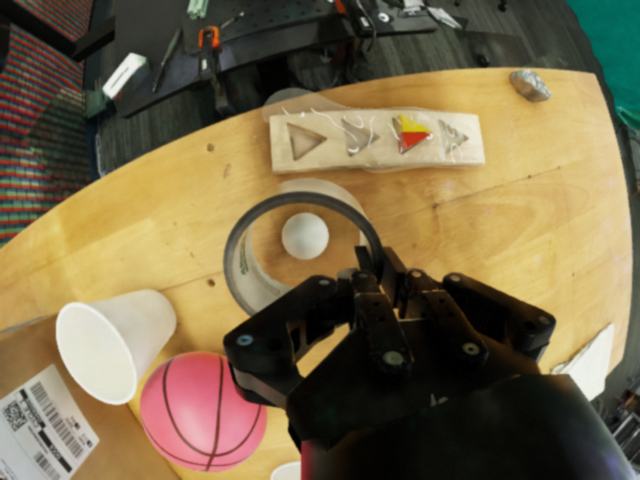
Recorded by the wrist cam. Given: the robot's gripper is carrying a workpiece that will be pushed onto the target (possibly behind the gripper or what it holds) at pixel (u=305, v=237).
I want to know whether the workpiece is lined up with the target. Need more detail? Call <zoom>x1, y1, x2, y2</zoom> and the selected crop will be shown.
<zoom>180, 140, 400, 360</zoom>
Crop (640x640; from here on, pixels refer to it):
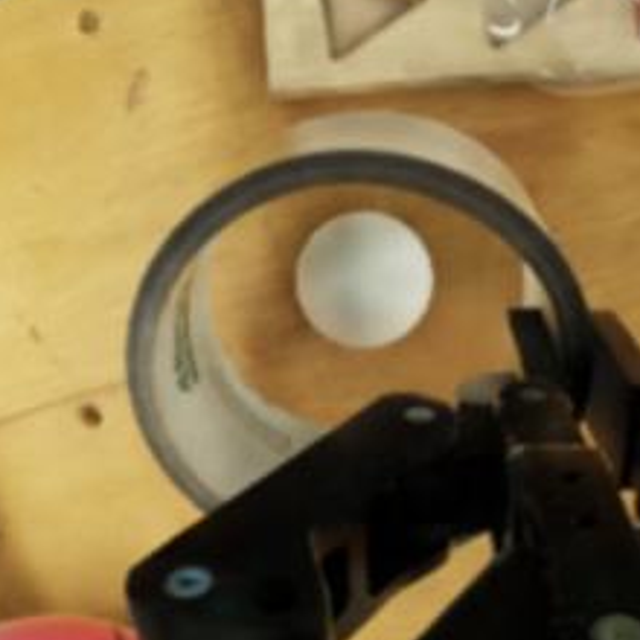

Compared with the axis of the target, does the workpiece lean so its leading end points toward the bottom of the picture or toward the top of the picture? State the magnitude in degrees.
16° up

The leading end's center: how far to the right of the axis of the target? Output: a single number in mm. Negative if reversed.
0

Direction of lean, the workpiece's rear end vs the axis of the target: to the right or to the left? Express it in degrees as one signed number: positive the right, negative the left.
-3
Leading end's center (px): (362, 291)
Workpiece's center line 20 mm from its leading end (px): (358, 323)
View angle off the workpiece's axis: 21°
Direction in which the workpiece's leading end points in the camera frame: [0.00, -0.35, 0.94]

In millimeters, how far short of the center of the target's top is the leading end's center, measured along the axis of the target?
Unclear from nearly end-on: probably 8 to 31 mm. A side view would settle it.
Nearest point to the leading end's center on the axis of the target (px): (363, 290)
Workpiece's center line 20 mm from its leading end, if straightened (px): (362, 299)
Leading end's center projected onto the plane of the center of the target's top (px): (363, 285)
